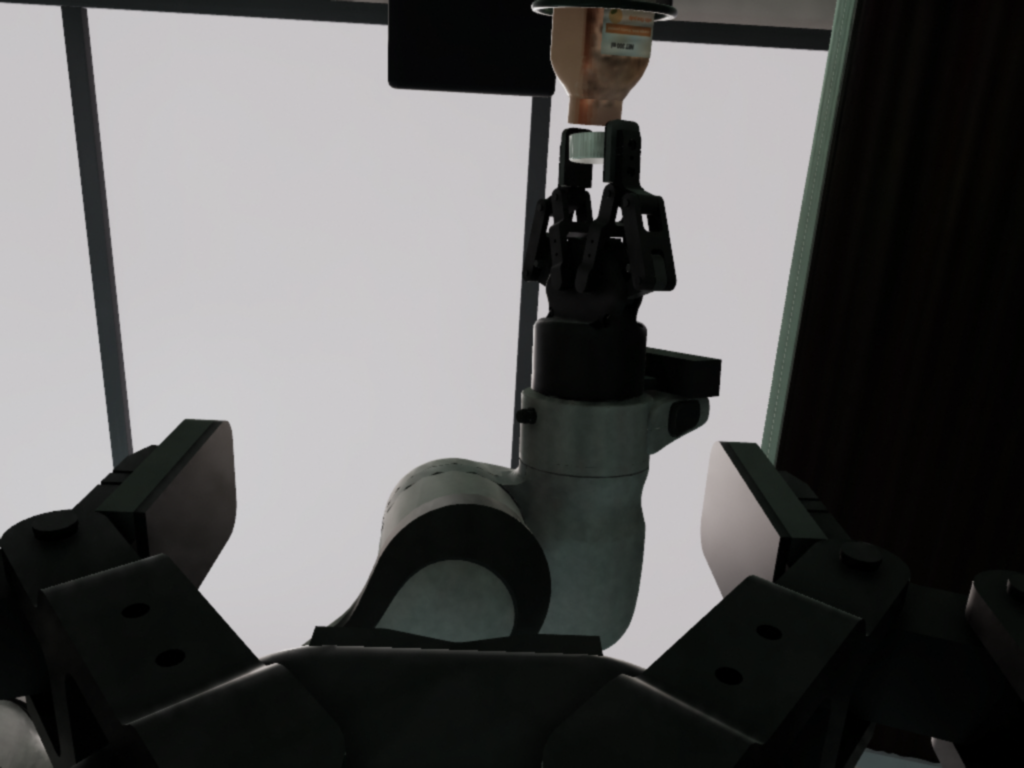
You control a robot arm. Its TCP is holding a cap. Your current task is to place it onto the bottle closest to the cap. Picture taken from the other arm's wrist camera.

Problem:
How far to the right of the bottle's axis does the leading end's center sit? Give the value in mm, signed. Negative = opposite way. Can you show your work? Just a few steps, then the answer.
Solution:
Leading end at [601, 136], bottle at [593, 124]
Gap along the axis ≈ 6.5 mm
Pushed straight on, it lands at [602, 125]
Its miss has a component of 8.8 px to the right
Scale that way ≈ 1.56 px/mm
Offset = 8.8 / 1.56 = 5.6 mm
So: 5.6

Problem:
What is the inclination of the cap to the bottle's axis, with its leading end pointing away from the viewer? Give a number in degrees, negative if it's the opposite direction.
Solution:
10
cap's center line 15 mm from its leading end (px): [600, 160]
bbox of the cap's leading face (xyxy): [569, 131, 633, 140]
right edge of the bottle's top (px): [620, 126]
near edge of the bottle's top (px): [593, 125]
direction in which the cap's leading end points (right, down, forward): [0.02, -0.99, -0.16]
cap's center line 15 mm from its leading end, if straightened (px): [599, 160]
